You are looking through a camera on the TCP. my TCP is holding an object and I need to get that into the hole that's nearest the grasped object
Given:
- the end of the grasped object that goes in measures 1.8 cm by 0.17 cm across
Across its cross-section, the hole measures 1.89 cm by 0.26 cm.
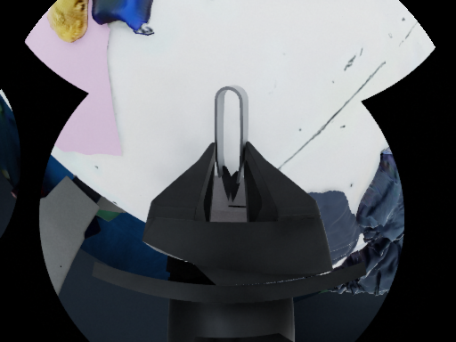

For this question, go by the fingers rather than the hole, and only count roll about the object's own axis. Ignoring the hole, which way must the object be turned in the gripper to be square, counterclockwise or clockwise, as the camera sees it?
It must be turned counterclockwise in the gripper.

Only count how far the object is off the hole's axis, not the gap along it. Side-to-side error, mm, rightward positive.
-7.3 mm

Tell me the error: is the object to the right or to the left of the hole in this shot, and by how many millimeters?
To the left, 7.3 millimeters

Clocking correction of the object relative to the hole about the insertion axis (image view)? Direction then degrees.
CCW 27 deg

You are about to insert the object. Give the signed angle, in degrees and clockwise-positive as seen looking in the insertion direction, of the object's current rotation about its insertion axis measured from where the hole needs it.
+27°

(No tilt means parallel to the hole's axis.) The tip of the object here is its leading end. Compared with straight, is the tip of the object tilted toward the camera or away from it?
The tip is tilted 3° away from the camera.
